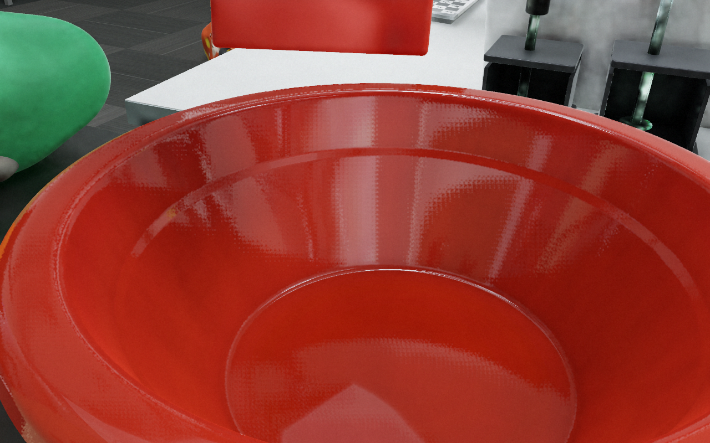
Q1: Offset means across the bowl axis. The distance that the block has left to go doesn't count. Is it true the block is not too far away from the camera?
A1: No

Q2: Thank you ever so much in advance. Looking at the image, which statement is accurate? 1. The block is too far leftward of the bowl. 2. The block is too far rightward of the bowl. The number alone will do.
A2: 1

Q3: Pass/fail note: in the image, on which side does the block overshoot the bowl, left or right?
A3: Left
